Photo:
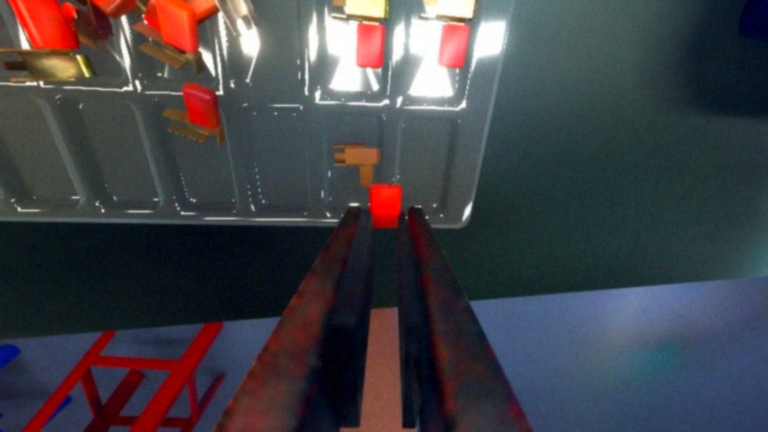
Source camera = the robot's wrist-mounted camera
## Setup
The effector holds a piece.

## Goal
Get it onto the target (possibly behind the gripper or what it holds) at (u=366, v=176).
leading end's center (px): [385, 203]
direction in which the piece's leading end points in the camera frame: [0.02, -0.38, 0.92]
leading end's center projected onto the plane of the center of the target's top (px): [378, 175]
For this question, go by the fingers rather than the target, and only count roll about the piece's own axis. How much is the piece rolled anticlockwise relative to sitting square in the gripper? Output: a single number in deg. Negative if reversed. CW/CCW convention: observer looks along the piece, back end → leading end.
-0.9
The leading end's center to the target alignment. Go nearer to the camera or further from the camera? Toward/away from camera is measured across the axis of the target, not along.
nearer
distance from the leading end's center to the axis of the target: 4.5 mm
